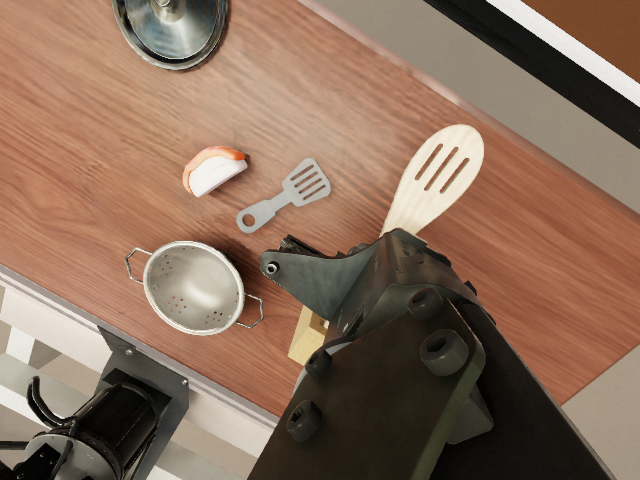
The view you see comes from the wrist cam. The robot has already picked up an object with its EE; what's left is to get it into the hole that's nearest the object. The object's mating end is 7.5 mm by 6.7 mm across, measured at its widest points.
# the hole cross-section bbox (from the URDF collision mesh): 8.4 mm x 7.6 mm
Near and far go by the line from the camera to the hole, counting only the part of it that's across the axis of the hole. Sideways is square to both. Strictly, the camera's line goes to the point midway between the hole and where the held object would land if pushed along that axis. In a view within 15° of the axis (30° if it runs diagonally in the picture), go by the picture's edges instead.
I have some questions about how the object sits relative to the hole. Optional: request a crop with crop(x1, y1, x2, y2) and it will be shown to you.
crop(280, 270, 380, 370)
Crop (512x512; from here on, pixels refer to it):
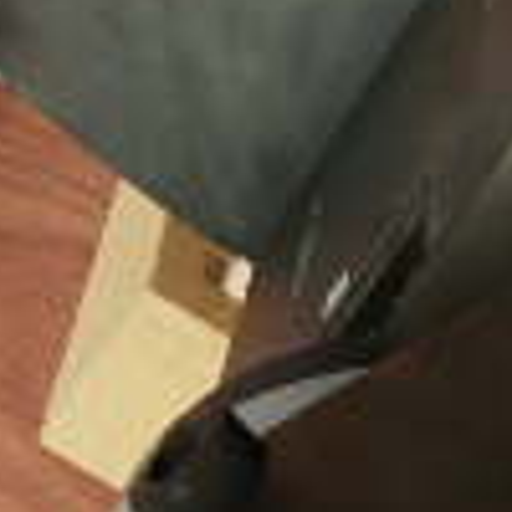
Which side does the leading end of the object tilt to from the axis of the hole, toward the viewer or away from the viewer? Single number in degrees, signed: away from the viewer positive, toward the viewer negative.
9
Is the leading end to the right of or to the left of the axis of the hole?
Right
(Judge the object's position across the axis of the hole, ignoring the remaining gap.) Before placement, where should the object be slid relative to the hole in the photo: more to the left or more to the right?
It should be slid more to the left.
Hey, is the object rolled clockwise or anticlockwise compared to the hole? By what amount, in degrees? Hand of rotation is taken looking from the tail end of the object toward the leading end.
Can't tell exactly from this view: probably between 29° clockwise and 13° anticlockwise. A closer look or another angle would help.
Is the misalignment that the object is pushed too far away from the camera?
No
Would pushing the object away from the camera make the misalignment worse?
No
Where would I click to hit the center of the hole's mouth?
[229, 278]
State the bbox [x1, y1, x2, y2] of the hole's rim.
[201, 248, 256, 309]
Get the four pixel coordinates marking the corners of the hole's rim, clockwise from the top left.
[206, 248], [256, 277], [252, 309], [201, 279]
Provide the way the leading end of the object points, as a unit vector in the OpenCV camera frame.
[-0.46, 0.78, 0.43]
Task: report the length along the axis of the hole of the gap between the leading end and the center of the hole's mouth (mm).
2 mm
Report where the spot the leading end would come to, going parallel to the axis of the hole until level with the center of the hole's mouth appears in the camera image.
[238, 301]
